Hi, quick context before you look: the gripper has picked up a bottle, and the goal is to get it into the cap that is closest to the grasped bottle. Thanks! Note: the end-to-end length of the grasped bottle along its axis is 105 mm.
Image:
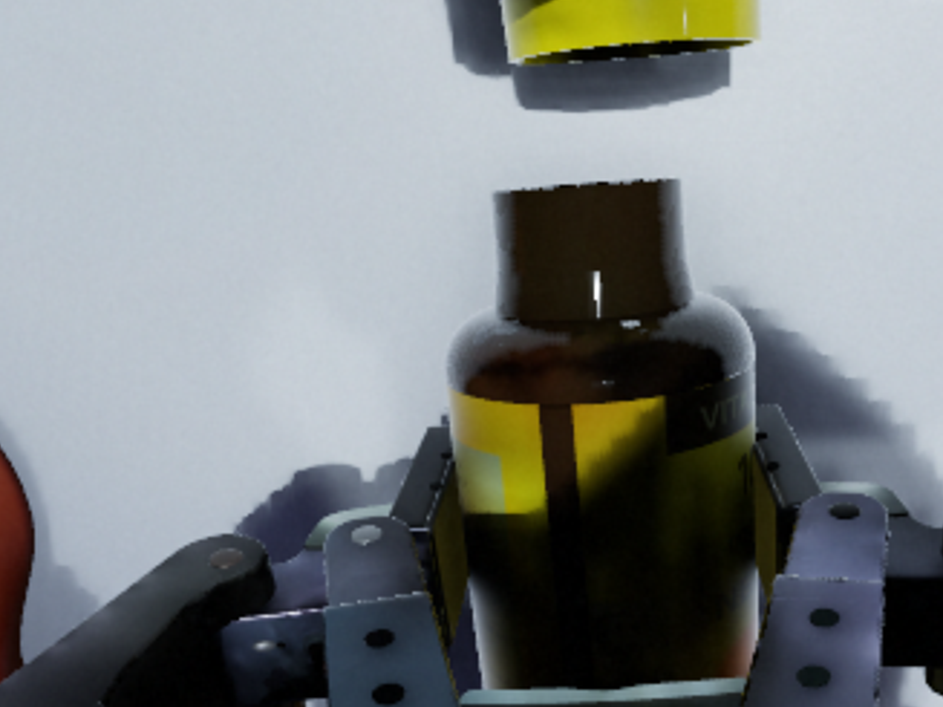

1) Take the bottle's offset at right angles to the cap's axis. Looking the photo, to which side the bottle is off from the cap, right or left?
Left
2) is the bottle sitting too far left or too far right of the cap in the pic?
too far left
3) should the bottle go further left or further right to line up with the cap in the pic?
further right
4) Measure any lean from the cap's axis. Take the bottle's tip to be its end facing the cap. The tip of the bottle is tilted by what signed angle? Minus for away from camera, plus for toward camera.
-4°
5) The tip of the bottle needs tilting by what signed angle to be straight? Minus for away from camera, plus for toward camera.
+4°
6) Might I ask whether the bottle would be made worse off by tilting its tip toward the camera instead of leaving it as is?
No
